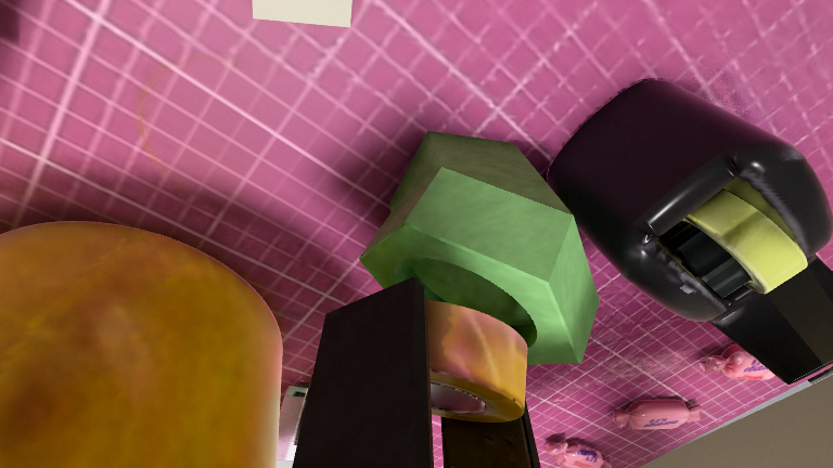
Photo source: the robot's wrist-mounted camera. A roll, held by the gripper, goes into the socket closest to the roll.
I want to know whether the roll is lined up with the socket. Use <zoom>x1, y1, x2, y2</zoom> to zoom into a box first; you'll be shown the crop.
<zoom>290, 130, 610, 450</zoom>
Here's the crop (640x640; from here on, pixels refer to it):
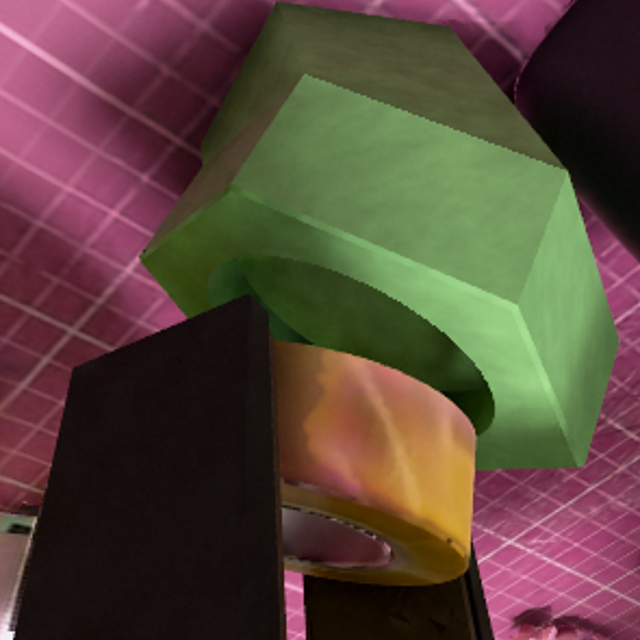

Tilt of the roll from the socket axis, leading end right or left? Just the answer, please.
left

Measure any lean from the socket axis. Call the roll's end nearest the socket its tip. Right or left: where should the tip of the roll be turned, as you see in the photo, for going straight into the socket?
right

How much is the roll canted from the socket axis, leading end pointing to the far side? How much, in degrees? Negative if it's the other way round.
+2.1

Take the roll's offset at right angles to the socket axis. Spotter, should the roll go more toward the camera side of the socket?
No

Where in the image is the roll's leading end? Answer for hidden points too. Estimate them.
(307, 415)

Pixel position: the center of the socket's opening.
(341, 356)

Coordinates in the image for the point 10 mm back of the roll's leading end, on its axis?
(293, 487)

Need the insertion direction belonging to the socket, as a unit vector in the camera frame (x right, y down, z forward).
[0.47, -0.73, 0.50]

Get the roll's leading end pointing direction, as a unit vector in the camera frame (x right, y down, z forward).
[0.21, -0.80, 0.56]

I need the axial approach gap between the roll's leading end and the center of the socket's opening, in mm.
12.2

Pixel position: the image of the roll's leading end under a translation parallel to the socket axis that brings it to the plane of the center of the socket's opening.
(343, 342)

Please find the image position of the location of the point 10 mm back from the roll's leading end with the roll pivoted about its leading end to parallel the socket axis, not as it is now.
(274, 480)
